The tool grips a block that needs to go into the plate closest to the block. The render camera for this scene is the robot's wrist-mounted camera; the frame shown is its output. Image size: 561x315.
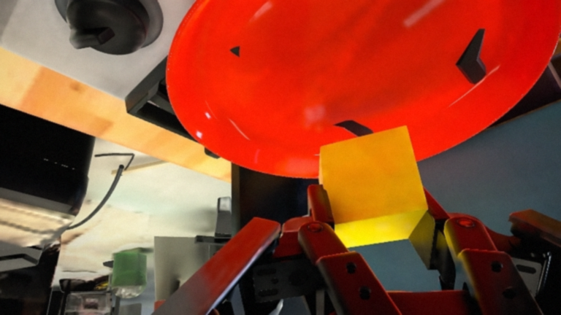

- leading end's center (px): [358, 154]
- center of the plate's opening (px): [351, 101]
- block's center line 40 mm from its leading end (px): [370, 232]
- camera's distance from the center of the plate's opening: 19.3 cm
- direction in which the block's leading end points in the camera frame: [-0.01, -0.82, 0.57]
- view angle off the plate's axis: 54°
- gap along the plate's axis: 30 mm
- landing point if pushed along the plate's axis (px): [349, 103]
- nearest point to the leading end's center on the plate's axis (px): [360, 152]
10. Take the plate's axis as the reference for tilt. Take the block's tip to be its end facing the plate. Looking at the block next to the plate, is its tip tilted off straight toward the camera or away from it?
Its tip is tilted off away from the camera.
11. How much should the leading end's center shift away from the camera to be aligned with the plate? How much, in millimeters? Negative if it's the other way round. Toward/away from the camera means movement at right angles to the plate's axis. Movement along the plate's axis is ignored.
-2
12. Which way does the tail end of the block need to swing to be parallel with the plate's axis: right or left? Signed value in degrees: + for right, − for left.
+1
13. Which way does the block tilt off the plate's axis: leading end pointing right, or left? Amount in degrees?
right, 1°
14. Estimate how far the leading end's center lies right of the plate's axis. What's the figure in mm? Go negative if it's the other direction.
-1
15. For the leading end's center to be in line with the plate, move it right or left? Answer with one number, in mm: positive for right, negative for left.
+1
